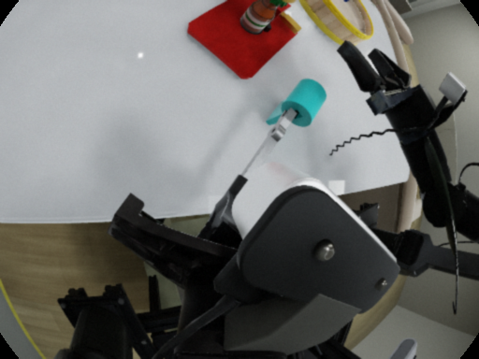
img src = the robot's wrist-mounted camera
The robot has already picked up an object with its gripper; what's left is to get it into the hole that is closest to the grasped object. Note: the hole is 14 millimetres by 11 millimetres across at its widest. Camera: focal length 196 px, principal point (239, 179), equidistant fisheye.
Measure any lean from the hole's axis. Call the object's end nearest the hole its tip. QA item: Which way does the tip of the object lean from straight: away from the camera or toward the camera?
The tip leans 6° toward the camera.

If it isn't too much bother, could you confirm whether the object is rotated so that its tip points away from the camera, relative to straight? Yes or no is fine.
No

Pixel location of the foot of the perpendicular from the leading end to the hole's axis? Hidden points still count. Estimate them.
(295, 115)

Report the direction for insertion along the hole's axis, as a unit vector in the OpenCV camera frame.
[0.58, -0.79, 0.20]

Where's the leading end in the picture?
(291, 111)

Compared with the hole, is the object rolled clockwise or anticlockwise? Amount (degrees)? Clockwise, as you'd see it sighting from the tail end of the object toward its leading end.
Hard to tell from this view: somewhere between 4° clockwise and 33° anticlockwise. I'd look again from closer, or from another side.

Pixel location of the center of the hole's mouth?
(295, 114)

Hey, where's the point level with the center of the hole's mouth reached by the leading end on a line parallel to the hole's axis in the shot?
(292, 110)

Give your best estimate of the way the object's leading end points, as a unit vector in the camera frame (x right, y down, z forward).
[0.57, -0.82, 0.10]

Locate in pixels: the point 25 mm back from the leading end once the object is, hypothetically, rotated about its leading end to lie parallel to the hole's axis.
(280, 126)

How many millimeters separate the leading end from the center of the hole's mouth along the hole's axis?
2 mm

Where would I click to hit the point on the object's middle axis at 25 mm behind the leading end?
(280, 127)

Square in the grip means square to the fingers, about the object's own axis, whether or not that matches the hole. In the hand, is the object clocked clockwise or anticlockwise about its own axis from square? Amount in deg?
Unclear from this view: probably between 10° clockwise and 26° anticlockwise. A closer look or another angle would help.
